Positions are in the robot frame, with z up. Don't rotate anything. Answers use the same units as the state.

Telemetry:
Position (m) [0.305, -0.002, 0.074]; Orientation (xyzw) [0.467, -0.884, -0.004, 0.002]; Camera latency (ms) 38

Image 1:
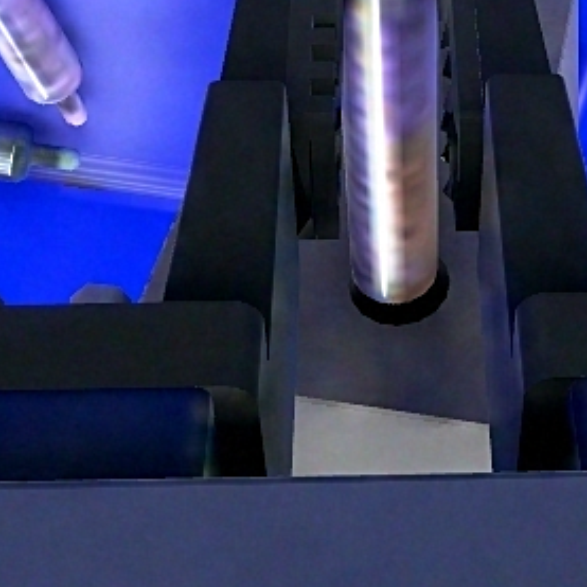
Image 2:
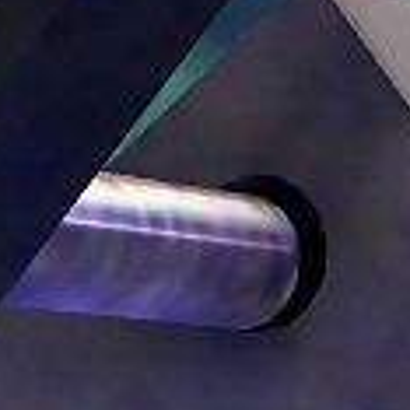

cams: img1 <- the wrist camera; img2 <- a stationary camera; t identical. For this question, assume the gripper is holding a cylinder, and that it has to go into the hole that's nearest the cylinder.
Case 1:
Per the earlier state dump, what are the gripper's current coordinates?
[0.305, -0.002, 0.074]
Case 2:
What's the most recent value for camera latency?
38 ms
